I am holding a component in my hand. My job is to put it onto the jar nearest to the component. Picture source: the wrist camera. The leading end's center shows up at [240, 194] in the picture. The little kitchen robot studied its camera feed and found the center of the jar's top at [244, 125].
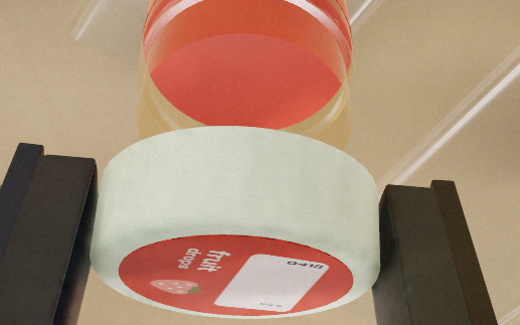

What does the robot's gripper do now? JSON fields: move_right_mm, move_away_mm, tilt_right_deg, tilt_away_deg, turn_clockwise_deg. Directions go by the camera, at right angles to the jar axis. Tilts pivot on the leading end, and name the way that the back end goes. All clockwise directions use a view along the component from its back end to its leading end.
{"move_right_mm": -0.1, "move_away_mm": -2.4, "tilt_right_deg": 0, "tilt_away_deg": -20, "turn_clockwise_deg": 0}

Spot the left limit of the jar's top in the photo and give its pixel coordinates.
[135, 118]

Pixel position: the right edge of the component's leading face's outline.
[375, 202]

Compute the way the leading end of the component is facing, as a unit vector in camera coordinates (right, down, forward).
[0.02, -0.85, 0.53]

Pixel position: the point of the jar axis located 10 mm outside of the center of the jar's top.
[242, 155]

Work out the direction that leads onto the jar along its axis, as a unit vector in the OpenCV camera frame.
[-0.01, -0.61, 0.79]

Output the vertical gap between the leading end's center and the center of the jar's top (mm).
19

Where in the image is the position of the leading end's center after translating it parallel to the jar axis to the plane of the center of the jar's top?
[244, 133]
